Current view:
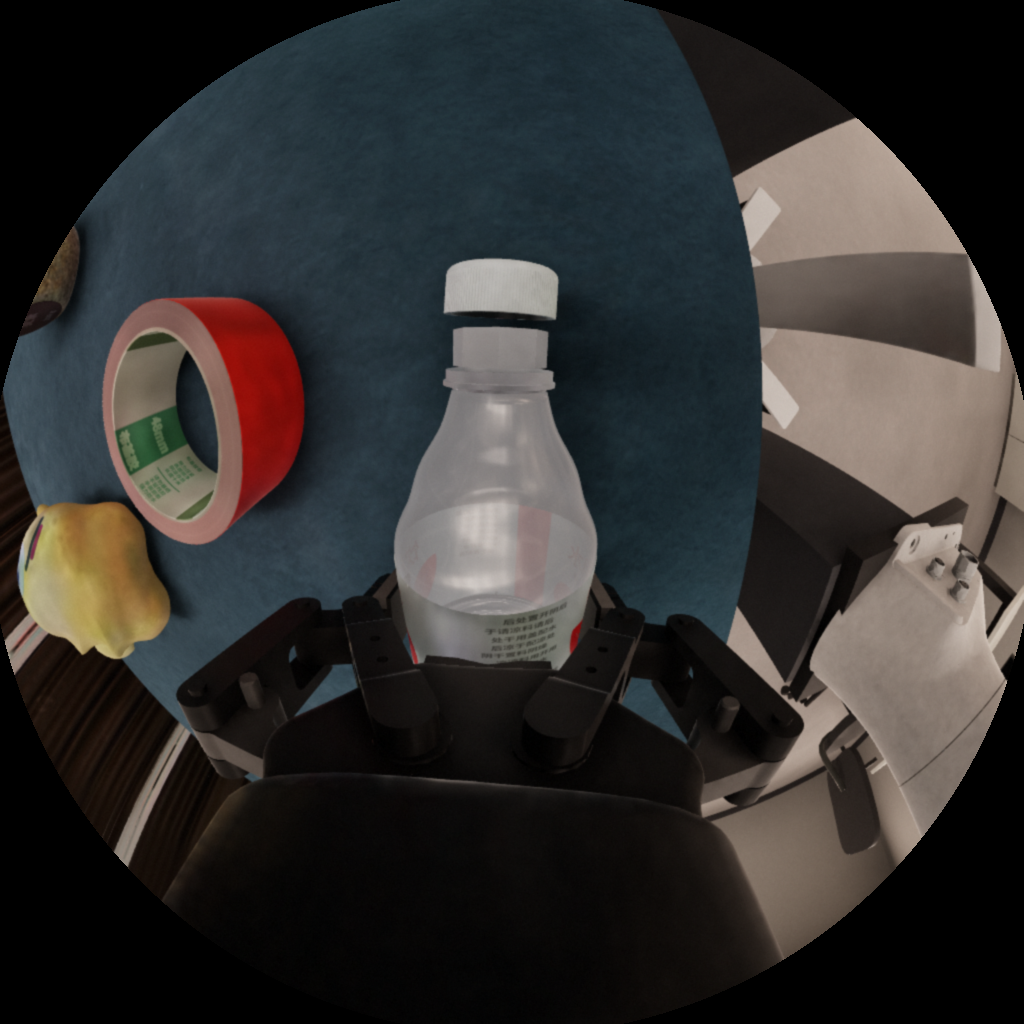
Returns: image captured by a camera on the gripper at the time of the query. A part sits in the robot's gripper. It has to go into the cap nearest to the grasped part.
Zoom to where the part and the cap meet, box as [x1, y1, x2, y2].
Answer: [360, 210, 670, 520]
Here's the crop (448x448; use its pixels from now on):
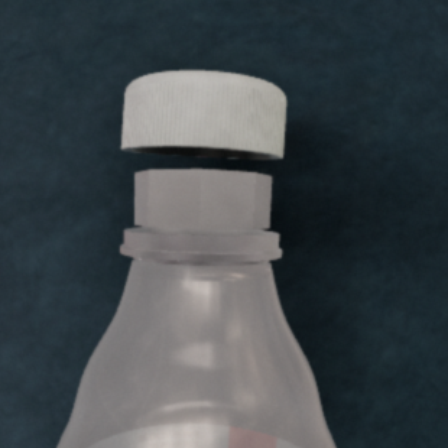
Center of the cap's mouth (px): (202, 152)
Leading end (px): (203, 172)
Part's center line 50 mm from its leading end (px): (196, 408)
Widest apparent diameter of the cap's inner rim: 142 px
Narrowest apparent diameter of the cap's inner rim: 8 px
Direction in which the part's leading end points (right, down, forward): [0.04, -0.90, -0.44]

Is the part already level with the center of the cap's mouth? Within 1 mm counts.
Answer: No
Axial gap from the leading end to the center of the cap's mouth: 4 mm
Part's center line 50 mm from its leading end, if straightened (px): (191, 406)
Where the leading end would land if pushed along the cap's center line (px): (204, 151)

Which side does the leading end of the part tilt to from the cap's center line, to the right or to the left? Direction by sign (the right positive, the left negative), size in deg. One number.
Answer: -1.4

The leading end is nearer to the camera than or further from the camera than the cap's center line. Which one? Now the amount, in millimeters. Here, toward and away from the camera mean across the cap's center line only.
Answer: Unclear from this view: somewhere between 18 mm nearer and 2 mm further. A closer look or another angle would help.

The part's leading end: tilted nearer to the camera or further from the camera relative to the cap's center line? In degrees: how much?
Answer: Further, 1.3°

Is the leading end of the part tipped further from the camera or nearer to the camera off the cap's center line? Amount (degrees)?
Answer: Further, 1.3°

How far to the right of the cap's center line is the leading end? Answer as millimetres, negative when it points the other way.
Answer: 1
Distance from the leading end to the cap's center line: 3 mm
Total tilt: 1.9°
